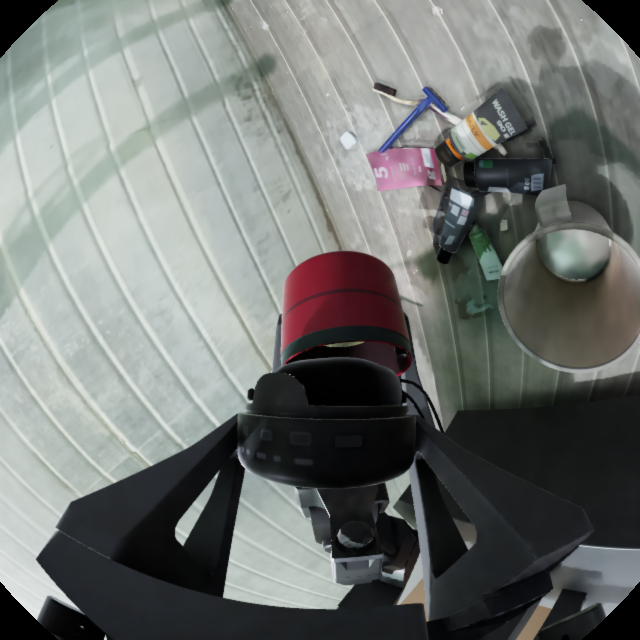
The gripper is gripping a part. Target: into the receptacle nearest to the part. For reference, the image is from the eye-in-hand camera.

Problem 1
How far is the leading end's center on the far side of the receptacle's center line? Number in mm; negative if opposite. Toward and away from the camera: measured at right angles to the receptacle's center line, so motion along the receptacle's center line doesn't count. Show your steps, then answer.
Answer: Leading end at [337, 362], receptacle at [347, 370]
Gap along the axis ≈ 7.1 mm
Pushed straight in, it lands at [336, 346]
Its miss has a component of 25.2 px closer to the camera
Scale that way ≈ 0.88 px/mm
Offset = 25.2 / 0.88 = 28.6 mm
Answer: -28.6
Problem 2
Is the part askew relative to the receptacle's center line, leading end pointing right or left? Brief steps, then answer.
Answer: Leading end at [337, 362]
30 mm back along its center line: [336, 438]
If it were straight, that would be at [343, 437]
The difference has a component of 7.1 px left
At about 2.7 px/mm, that's 7.1 / 2.7 = 2.6 mm
Its tail end leans asin(2.6 / 30) = 5° that way, so its leading end points right
Answer: Right
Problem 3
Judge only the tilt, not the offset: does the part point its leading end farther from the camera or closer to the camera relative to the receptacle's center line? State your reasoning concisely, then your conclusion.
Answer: If it were straight, the part would be seen about 67° from end-on
It's seen about 81° from end-on
Its tail end leans 81 - 67 = 14° farther from the camera, so its leading end points closer to the camera
Answer: Closer
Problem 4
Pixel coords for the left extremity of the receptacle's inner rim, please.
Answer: [284, 375]
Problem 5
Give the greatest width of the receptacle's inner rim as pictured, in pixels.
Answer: 126 px
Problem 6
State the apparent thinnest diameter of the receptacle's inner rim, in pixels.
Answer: 47 px
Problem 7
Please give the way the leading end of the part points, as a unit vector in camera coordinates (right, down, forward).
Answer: [0.02, -0.95, 0.30]
